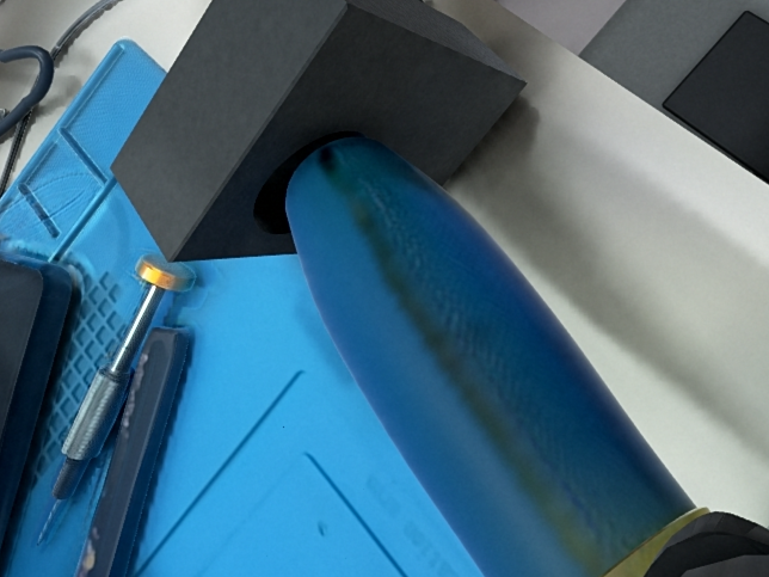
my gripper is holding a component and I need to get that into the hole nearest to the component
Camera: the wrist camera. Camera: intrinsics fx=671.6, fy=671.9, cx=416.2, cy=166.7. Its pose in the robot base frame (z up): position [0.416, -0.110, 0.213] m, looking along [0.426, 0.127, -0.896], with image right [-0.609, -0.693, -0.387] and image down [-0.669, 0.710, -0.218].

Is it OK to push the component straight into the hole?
No. Swing the component's rear end 4° right and 13° away from the camera, pivoting on its leading end. Move the component 5 mm left and 1 mm away from the camera. Then push it straight in.

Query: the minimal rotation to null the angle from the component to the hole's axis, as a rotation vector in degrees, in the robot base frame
[0, -13, 0]

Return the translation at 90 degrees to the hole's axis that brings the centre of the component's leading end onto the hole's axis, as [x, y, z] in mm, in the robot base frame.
[0.0, 5.0, 0.1]

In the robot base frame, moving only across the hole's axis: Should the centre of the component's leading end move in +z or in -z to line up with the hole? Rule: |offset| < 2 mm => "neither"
neither

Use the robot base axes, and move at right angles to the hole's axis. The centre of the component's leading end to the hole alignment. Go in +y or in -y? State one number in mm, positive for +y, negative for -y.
5

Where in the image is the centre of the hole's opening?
(316, 184)

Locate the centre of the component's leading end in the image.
(336, 179)

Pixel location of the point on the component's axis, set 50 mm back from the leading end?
(440, 327)

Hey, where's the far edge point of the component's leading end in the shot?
(358, 208)

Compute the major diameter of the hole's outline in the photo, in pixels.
142 px

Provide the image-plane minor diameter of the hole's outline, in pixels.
70 px

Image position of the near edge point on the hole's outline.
(291, 155)

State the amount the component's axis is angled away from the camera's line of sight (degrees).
48°

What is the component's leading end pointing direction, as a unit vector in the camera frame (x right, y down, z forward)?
[-0.50, -0.60, 0.62]

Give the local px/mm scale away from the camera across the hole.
1.9

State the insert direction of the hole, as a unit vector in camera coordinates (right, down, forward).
[-0.61, -0.67, 0.43]

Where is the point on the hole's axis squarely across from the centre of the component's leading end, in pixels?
(323, 193)

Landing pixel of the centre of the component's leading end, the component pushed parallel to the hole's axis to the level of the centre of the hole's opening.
(329, 170)

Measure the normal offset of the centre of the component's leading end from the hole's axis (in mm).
5 mm
